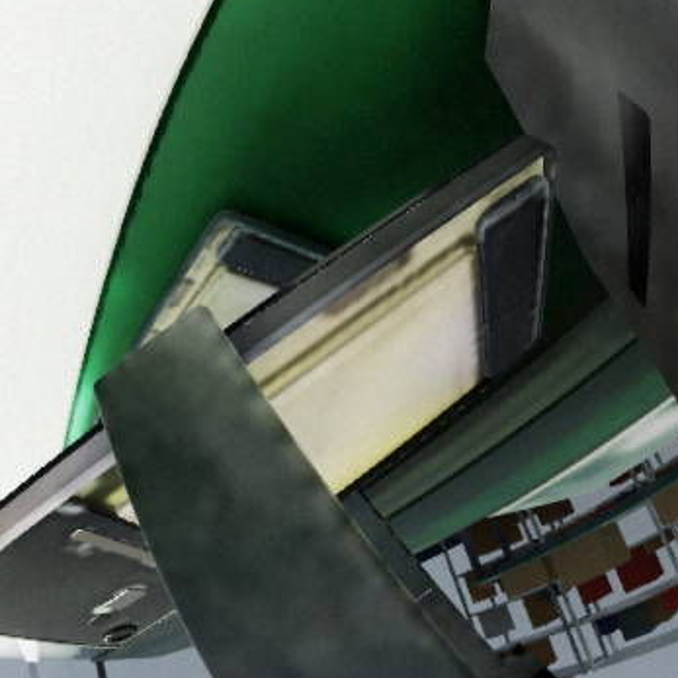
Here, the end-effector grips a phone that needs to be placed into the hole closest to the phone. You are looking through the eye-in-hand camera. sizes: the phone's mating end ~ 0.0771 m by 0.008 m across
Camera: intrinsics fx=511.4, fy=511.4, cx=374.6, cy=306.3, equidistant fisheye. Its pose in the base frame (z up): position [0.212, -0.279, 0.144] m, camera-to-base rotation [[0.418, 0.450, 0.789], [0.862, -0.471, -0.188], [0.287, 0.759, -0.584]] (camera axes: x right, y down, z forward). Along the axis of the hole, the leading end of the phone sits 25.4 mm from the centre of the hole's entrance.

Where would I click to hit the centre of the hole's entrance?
(638, 223)
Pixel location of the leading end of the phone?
(539, 254)
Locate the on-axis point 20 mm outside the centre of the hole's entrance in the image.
(570, 261)
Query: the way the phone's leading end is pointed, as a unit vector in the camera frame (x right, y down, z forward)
[0.79, -0.58, 0.20]
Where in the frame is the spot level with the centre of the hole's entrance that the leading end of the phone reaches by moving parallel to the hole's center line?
(622, 208)
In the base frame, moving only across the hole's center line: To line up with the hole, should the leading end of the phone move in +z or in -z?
+z
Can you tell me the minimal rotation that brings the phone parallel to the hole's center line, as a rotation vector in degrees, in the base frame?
[19, 0, 14]
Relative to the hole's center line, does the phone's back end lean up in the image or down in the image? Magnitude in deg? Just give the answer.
9° down
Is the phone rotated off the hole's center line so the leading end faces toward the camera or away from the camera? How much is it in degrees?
22° away
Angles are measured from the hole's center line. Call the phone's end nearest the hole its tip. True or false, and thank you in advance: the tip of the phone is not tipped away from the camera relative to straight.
False
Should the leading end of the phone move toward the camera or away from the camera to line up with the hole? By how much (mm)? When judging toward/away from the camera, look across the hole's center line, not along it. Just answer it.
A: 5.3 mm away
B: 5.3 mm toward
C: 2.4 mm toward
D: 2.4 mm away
B
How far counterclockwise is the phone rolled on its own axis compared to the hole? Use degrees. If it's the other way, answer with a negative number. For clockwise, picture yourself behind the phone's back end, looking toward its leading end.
-1
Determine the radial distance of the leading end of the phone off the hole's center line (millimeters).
7.5
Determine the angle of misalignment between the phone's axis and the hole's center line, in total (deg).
24
